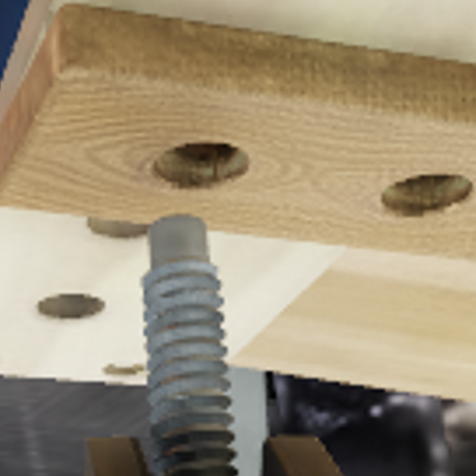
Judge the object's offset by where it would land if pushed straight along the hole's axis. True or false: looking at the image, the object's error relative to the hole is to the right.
False

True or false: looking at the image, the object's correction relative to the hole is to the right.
True
